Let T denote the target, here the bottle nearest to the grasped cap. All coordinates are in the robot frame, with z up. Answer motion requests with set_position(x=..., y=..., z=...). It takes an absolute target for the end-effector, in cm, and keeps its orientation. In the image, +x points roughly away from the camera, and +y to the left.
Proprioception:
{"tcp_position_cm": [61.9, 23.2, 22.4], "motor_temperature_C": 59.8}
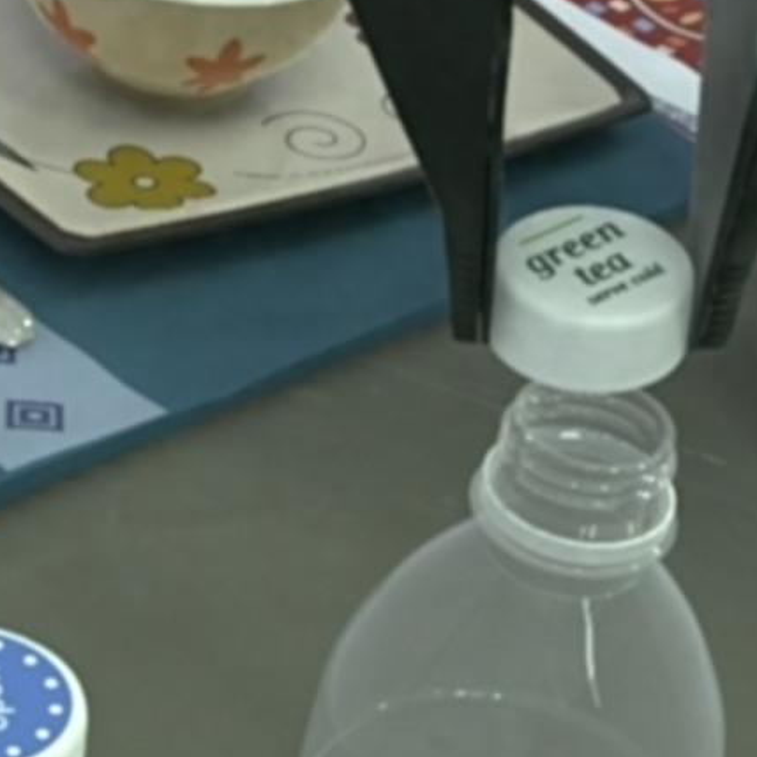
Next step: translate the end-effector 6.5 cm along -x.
set_position(x=55.4, y=23.2, z=22.4)

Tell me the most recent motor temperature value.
59.8 C
